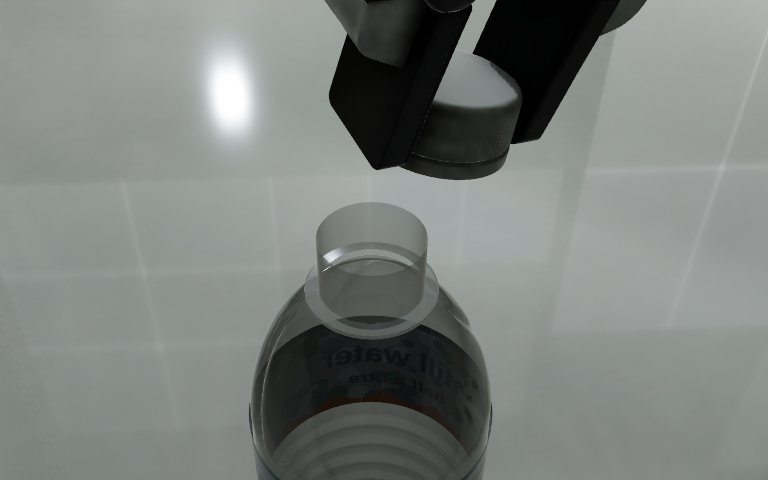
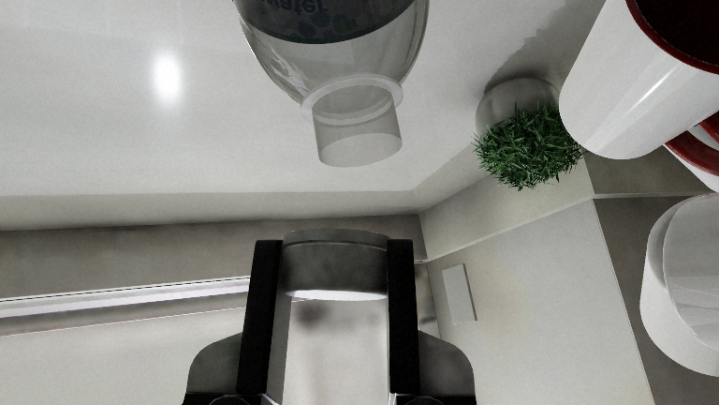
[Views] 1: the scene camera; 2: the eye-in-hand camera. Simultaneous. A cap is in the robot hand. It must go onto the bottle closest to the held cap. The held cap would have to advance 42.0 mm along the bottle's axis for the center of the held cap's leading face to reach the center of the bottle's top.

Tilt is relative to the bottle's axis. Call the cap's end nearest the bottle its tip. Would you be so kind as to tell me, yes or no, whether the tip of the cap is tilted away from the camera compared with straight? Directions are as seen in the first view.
No
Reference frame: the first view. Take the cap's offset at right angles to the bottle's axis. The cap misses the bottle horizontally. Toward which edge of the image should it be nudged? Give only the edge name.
left
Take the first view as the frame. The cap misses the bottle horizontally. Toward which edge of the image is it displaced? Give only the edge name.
right
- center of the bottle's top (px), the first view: (371, 284)
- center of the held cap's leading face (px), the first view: (434, 140)
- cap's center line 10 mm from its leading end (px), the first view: (445, 96)
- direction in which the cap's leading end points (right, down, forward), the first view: [-0.18, 0.80, 0.57]
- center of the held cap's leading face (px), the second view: (338, 240)
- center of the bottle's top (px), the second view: (352, 106)
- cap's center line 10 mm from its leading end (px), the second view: (336, 277)
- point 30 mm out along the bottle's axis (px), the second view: (368, 199)
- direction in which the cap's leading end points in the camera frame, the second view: [0.03, -0.96, 0.27]
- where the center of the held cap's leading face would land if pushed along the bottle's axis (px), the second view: (316, 101)
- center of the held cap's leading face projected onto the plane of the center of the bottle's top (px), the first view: (424, 287)
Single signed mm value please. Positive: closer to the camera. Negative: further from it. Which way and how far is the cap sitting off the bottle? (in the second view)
7.1
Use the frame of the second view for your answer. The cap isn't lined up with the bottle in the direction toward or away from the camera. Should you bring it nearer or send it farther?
Farther
